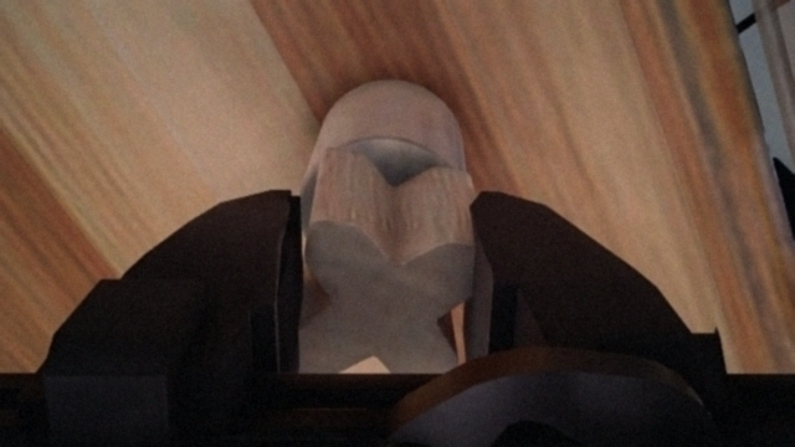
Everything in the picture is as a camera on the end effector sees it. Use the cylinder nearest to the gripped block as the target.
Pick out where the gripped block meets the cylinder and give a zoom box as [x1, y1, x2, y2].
[140, 60, 500, 420]
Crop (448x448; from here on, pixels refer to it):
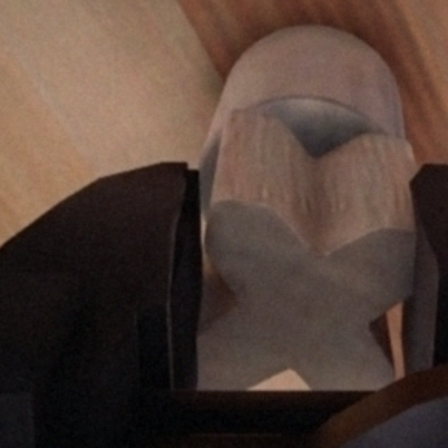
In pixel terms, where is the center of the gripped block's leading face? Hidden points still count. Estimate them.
(302, 209)
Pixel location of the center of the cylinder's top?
(302, 195)
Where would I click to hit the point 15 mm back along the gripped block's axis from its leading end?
(303, 269)
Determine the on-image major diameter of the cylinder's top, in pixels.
215
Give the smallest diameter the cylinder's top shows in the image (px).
189
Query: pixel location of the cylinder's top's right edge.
(409, 207)
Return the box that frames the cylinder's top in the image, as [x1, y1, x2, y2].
[195, 95, 410, 285]
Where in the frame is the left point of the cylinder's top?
(194, 184)
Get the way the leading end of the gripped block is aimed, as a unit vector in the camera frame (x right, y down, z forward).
[-0.02, -0.47, 0.88]
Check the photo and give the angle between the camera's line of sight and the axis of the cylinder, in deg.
28
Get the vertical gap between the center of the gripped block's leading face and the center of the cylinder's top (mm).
3.5
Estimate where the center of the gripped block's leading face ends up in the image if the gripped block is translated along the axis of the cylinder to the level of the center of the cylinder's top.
(303, 196)
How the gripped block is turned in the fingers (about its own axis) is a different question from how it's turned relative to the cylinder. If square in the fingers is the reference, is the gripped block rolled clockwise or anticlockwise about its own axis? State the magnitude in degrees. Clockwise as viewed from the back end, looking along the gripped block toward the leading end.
10° clockwise
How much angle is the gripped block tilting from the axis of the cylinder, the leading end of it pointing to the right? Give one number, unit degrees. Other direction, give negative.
-3
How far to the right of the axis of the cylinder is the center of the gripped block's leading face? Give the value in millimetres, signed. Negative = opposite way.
0.2
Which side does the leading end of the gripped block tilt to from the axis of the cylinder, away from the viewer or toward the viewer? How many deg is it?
1° away
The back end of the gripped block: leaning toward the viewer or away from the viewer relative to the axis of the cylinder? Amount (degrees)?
1° toward
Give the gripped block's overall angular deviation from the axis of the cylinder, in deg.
3
